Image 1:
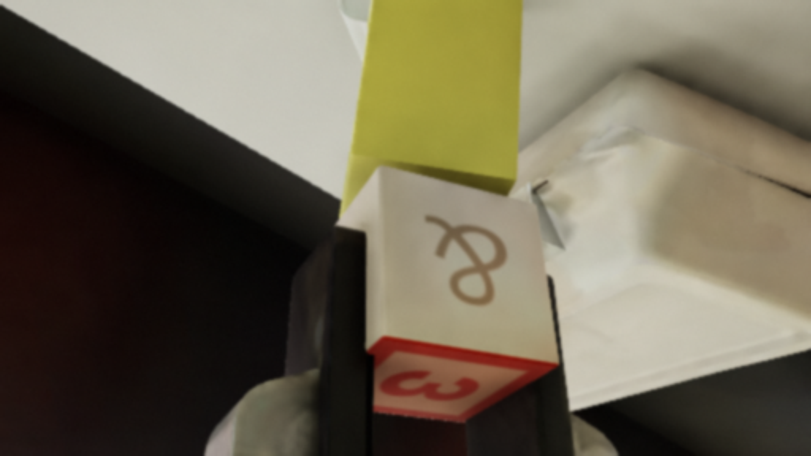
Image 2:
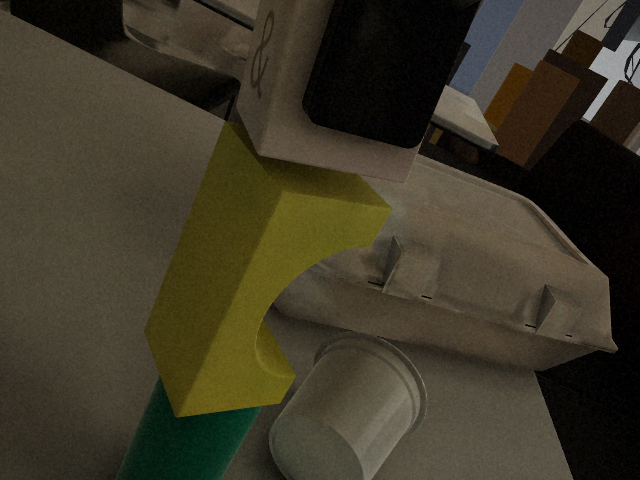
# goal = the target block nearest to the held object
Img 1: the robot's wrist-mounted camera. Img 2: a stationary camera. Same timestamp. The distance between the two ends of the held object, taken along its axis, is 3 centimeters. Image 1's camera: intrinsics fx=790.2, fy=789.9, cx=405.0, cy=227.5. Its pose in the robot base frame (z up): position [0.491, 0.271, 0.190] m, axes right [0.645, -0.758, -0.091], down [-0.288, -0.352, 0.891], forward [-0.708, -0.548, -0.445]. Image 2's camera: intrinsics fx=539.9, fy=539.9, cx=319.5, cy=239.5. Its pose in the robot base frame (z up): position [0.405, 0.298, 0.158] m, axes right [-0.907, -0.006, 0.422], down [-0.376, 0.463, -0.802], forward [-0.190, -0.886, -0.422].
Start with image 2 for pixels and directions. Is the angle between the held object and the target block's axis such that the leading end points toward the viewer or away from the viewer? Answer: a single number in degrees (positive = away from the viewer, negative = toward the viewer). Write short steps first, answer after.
Leading end at (315,144)
10 mm back along its center line: (329,97)
If it were straight, that would be at (336,100)
The difference has a component of 0.2 px away from the viewer
At about 1.01 px/mm, that's 0.2 / 1.01 = 0.2 mm
Its back end leans asin(0.2 / 10) = 1° that way, so its leading end points toward the viewer
Answer: -1

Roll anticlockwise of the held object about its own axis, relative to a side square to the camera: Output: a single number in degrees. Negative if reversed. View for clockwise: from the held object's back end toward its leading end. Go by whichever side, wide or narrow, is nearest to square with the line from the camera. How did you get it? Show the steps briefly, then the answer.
Across its leading end, its midline runs from (244,129) to (379,157)
Square to the camera, that would run from (245,122) to (384,165)
So it's rolled about 20° anticlockwise
Answer: 20

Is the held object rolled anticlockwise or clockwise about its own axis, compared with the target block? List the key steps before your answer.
Across its leading end, its midline runs from (244,129) to (379,157)
Matched to the target block, that would run from (250,137) to (370,150)
So it's rolled about 17° clockwise
Answer: Clockwise

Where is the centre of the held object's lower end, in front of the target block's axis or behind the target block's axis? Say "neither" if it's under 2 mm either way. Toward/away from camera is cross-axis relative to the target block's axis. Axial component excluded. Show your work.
Image 2: leading end at (315,144), target block at (308,164)
Image 1: leading end at (421,227), target block at (420,206)
Let g be the gap along the axis, d the offset away from image 2's camera, and s the offset to the right in image 2
s ≈ -0.6 mm
In image 2 it looks 4.3 mm out along the axis: 0.95 g + 0.32 d = 4.3
In image 1 it looks 0.5 mm across the axis (right is positive): 0.7 d - 0.72 s = 0.5
Solving: g = 4.5 mm, d = 0.1 mm
Answer: neither

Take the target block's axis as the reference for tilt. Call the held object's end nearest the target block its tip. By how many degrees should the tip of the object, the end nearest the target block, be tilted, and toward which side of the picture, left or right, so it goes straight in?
9° to the left
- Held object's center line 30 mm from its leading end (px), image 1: (430,386)
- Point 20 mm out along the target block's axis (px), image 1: (411,308)
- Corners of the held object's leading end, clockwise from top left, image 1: (379,162), (538,202), (455,278), (314,250)
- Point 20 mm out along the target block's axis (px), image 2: (351,75)
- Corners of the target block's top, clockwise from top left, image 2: (223,118), (328,144), (394,210), (281,191)
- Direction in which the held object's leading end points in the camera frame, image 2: [-0.28, 0.87, 0.41]
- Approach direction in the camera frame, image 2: [-0.42, 0.80, 0.42]
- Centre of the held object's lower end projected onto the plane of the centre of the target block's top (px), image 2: (306,162)
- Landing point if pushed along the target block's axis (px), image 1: (423,205)

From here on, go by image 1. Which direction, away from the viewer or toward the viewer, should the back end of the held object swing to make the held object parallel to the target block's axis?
Away
